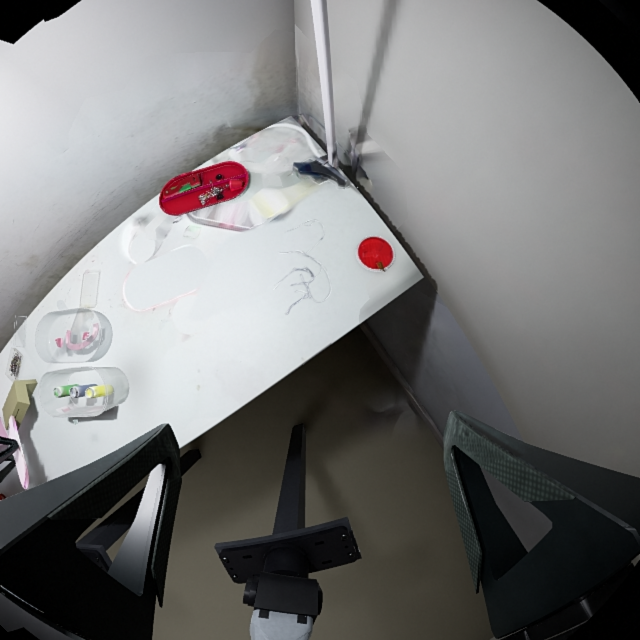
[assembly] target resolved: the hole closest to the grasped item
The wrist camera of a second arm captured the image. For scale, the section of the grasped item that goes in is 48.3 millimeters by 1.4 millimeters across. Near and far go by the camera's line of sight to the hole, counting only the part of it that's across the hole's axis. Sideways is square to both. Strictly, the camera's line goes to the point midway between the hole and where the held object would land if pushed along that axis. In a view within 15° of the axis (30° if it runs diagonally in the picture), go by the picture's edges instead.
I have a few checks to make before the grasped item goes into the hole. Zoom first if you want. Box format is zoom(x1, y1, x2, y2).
zoom(0, 380, 120, 500)
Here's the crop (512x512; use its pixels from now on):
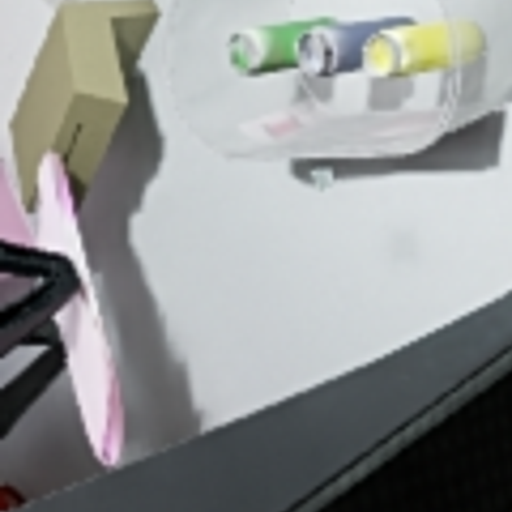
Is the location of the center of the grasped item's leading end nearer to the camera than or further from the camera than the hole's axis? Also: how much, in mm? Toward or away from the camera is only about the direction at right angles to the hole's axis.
Can't tell exactly from this view: somewhere between 13.0 mm nearer and 2.0 mm nearer. A closer look or another angle would help.
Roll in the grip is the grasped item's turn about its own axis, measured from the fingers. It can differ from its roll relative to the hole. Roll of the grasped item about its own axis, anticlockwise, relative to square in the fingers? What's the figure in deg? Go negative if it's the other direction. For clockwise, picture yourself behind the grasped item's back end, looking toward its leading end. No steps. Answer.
-9
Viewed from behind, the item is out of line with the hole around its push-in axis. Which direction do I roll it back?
Clockwise
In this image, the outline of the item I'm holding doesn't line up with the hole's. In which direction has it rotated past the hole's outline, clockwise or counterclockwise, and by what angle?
Counterclockwise, 5°.
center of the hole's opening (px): [64, 162]
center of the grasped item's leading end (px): [42, 165]
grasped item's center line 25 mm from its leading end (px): [52, 216]
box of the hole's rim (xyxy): [49, 122, 80, 200]
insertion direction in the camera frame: [-0.72, -0.57, 0.40]
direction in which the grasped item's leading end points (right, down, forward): [-0.71, -0.58, 0.40]
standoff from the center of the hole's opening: 2.8 mm
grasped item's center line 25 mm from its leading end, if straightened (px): [52, 215]
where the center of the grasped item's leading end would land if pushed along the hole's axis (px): [40, 160]
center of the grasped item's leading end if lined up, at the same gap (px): [65, 168]
